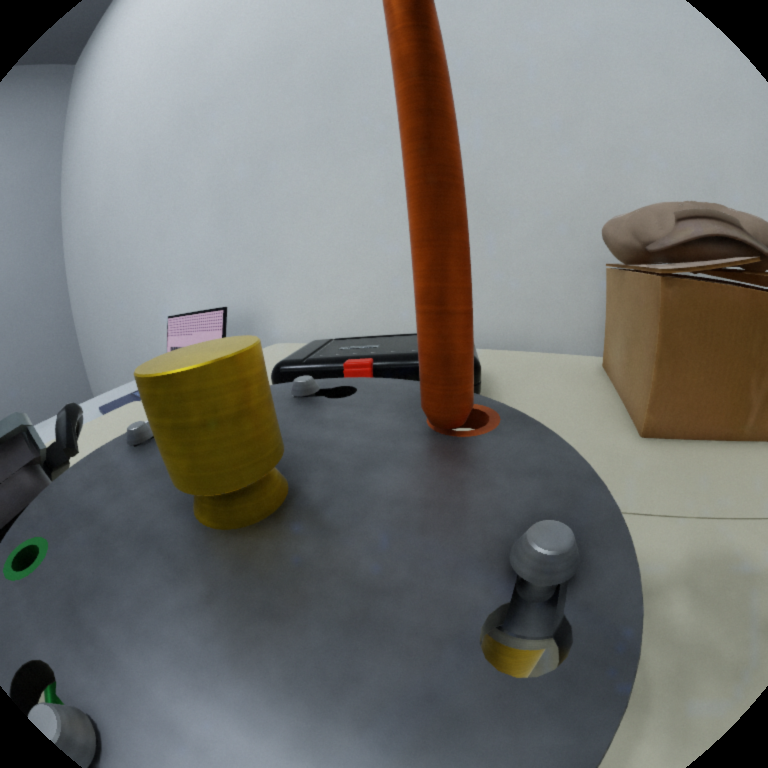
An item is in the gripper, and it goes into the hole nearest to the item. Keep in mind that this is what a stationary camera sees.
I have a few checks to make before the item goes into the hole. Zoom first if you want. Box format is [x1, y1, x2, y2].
[330, 210, 580, 460]
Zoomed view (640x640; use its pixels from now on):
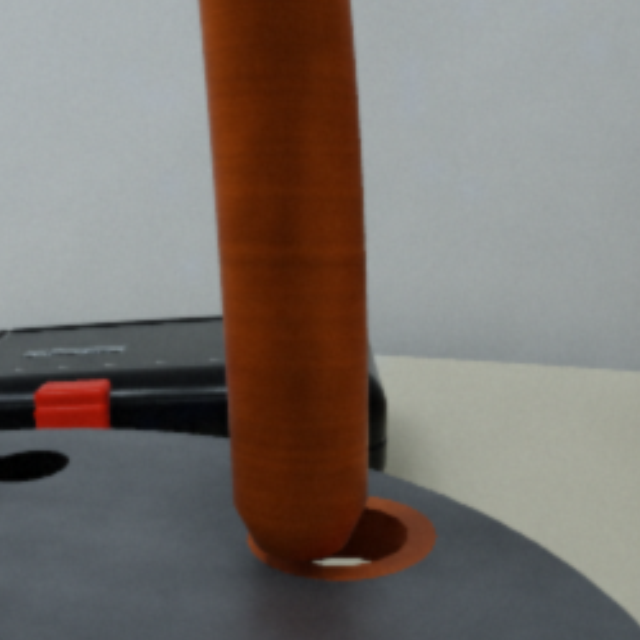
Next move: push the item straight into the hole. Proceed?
No. Shift the item 0.0038 m right and 0.0034 m away from the camera. Then slide it straight in.
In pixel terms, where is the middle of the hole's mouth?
[341, 533]
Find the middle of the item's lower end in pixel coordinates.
[300, 537]
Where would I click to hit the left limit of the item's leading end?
[246, 538]
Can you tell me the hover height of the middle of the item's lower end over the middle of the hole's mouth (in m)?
0.0014 m
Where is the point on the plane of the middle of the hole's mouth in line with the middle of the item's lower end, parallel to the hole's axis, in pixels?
[301, 551]
